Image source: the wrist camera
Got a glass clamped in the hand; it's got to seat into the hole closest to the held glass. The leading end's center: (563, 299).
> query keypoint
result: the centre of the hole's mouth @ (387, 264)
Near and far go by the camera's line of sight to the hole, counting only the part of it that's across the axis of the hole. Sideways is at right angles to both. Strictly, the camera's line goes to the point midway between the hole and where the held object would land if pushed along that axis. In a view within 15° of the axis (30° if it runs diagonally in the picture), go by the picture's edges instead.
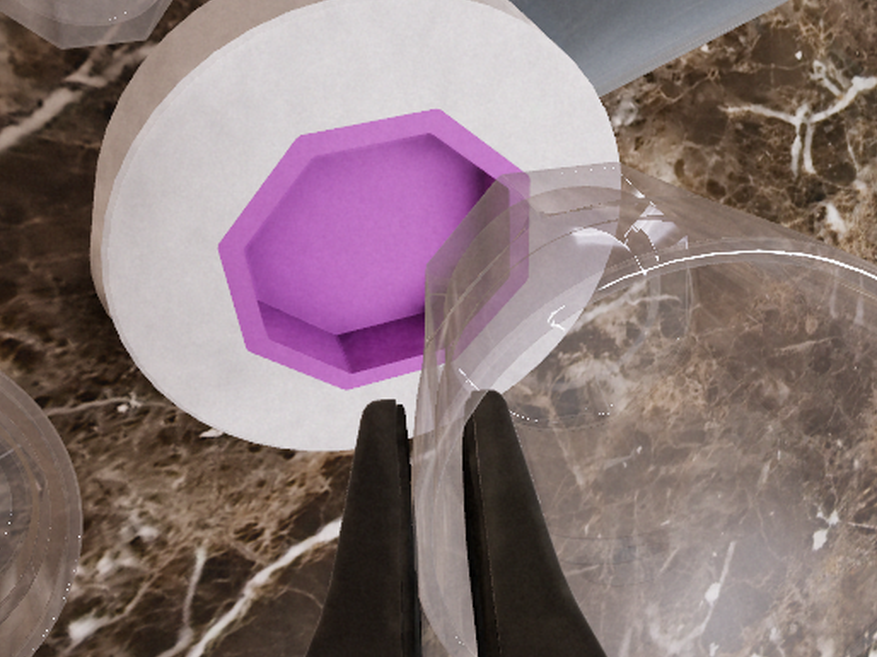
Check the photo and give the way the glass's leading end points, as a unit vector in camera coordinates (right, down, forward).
[-0.15, -0.45, 0.88]
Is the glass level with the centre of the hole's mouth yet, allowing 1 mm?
no
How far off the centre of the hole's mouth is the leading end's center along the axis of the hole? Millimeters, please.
34.4 mm
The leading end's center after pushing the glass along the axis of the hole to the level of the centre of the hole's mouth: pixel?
(508, 222)
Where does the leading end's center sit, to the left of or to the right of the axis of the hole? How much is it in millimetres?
right, 31.9 mm
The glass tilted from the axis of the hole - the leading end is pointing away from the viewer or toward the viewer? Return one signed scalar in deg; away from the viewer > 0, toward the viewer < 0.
21
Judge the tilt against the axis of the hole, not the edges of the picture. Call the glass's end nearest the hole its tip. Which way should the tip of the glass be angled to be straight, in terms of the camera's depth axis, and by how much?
Toward the camera, 21°
